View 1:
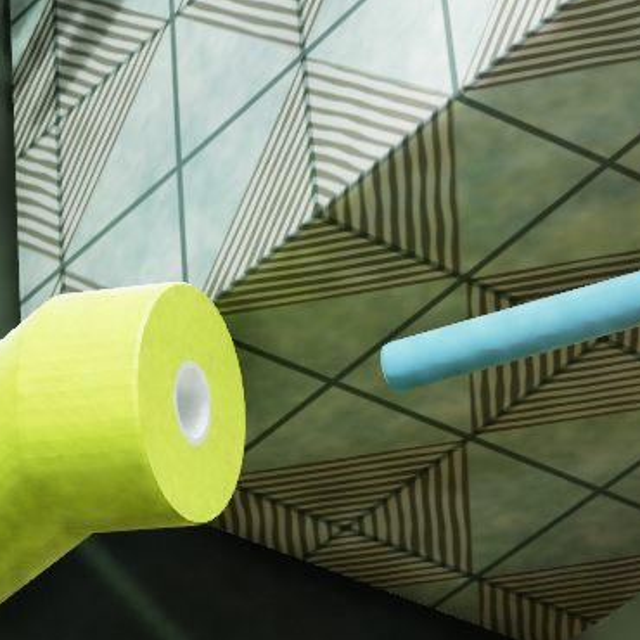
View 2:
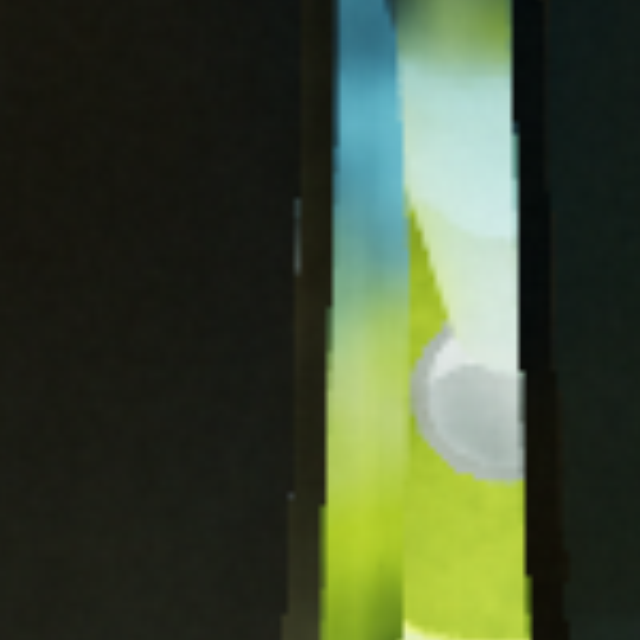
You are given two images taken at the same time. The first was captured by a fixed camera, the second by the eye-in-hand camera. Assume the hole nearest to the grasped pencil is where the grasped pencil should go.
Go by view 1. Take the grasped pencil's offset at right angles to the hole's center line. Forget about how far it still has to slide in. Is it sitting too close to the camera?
No

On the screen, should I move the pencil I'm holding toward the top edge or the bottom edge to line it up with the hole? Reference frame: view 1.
bottom

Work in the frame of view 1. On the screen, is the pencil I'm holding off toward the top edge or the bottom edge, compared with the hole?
top

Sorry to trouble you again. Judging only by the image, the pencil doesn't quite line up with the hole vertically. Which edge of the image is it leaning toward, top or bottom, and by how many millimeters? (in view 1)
Top, 2 mm

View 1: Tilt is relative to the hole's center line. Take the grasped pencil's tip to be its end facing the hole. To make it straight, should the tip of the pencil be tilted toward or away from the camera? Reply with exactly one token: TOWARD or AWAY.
AWAY

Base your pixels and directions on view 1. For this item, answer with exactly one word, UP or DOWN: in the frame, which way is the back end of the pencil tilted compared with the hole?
UP

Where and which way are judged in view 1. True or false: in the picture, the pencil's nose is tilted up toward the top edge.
False
